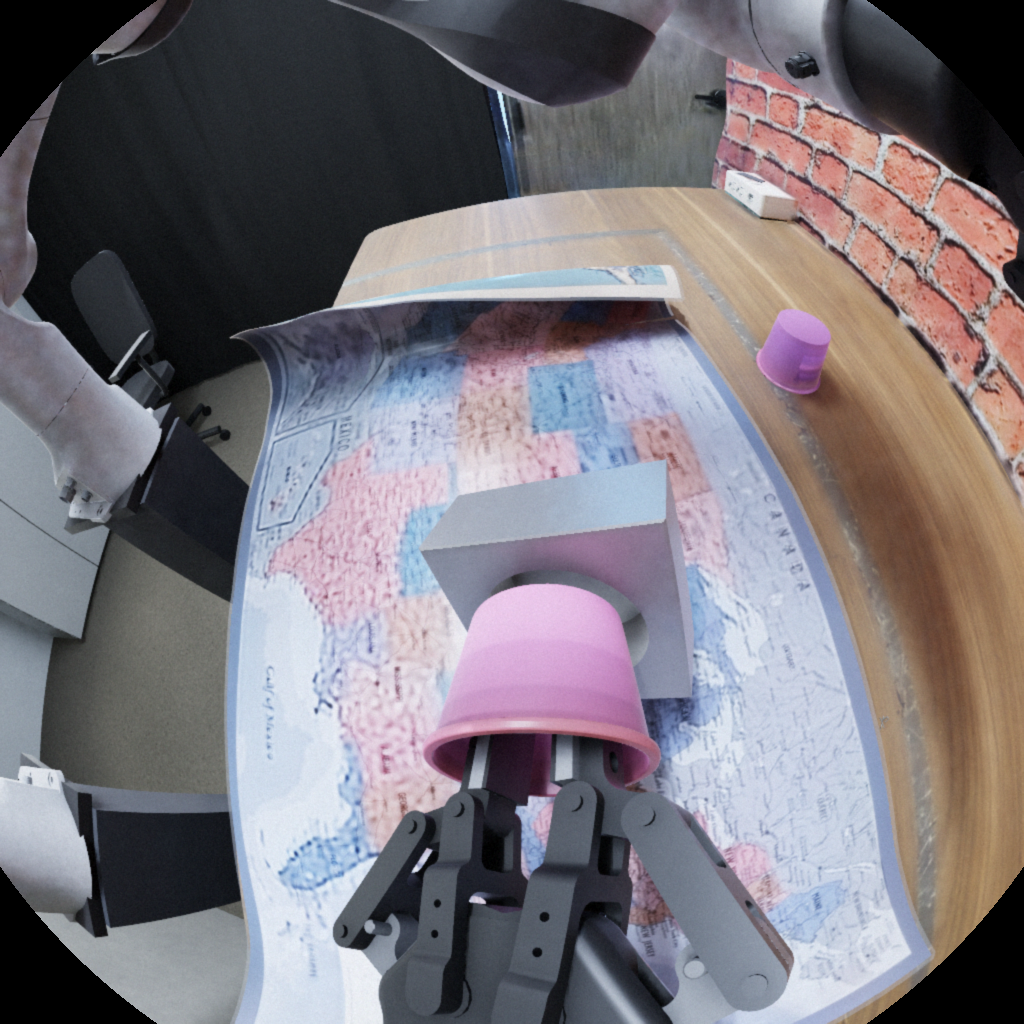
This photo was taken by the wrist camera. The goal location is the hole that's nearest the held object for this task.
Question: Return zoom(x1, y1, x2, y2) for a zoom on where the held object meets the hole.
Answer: zoom(430, 450, 780, 800)
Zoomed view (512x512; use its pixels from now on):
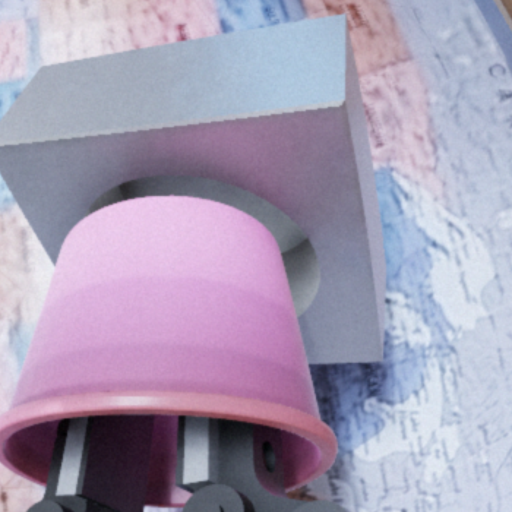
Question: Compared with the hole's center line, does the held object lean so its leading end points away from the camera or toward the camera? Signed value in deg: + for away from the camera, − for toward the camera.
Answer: -2.0
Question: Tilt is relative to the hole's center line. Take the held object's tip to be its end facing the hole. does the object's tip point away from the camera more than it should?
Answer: no
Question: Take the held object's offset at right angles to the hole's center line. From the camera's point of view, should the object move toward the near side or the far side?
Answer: Toward the far side.
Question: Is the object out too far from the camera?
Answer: No
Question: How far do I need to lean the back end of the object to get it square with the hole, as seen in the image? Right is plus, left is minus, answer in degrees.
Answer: -13.5°
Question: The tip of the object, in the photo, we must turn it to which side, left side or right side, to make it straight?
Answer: right
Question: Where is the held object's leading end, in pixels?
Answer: (170,267)
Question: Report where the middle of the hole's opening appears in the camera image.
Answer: (196,268)
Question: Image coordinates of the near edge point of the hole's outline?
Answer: (224,182)
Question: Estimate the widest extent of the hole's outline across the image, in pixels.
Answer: 245 px
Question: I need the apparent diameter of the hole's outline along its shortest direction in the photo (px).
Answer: 155 px
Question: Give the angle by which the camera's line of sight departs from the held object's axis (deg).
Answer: 54.8 degrees
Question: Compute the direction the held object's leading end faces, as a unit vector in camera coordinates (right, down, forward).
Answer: [0.08, -0.63, 0.78]
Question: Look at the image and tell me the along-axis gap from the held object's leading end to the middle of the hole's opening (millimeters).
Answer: 7 mm
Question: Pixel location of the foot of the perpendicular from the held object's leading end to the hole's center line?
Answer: (190,288)
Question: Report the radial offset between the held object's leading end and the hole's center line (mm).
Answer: 9 mm
